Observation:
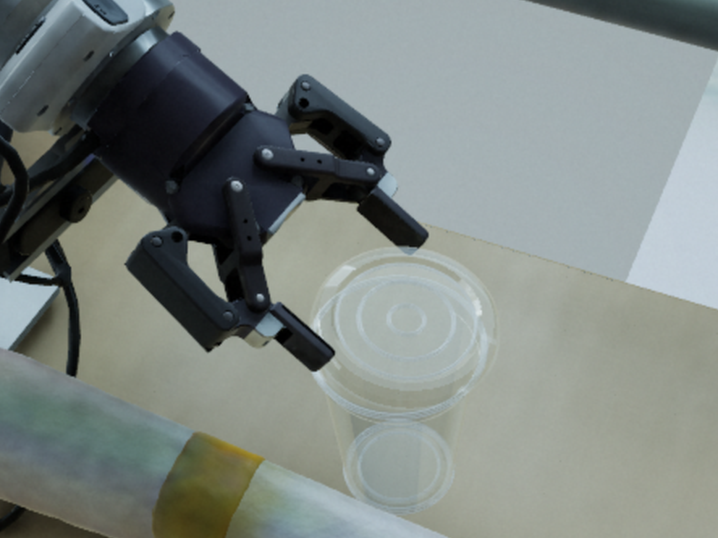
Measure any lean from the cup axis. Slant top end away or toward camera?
away
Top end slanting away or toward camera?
toward
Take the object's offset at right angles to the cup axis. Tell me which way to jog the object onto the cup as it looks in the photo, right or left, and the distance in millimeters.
Left, 4.2 millimeters
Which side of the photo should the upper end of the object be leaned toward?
The left.
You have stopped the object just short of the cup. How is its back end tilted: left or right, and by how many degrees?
Right, 5°
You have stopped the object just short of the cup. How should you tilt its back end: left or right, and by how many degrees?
Left, 5°
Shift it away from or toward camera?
Away
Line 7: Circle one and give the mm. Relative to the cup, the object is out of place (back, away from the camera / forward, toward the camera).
Forward, toward the camera, 1.7 mm
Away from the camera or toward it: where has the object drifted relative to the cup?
Toward it
